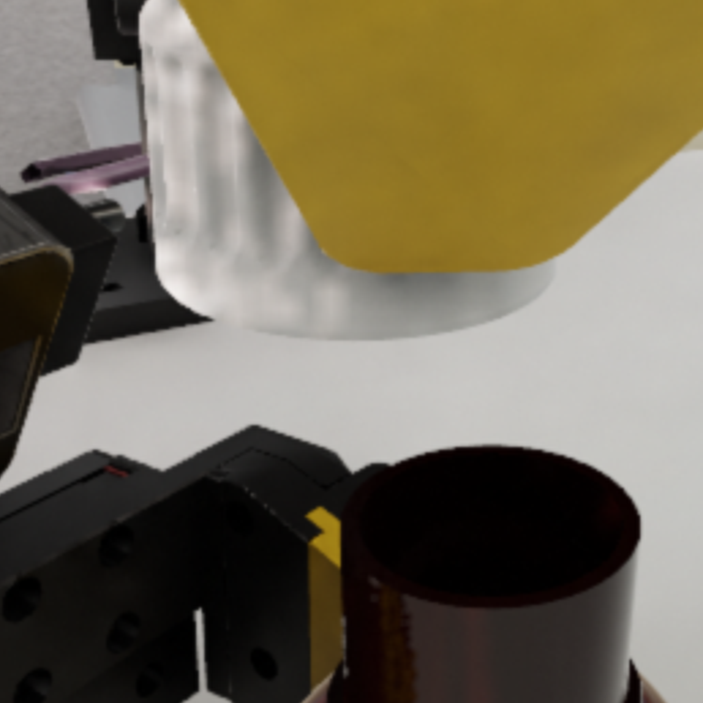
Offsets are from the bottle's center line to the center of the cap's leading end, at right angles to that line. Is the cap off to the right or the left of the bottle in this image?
The left

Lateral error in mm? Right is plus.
-11 mm
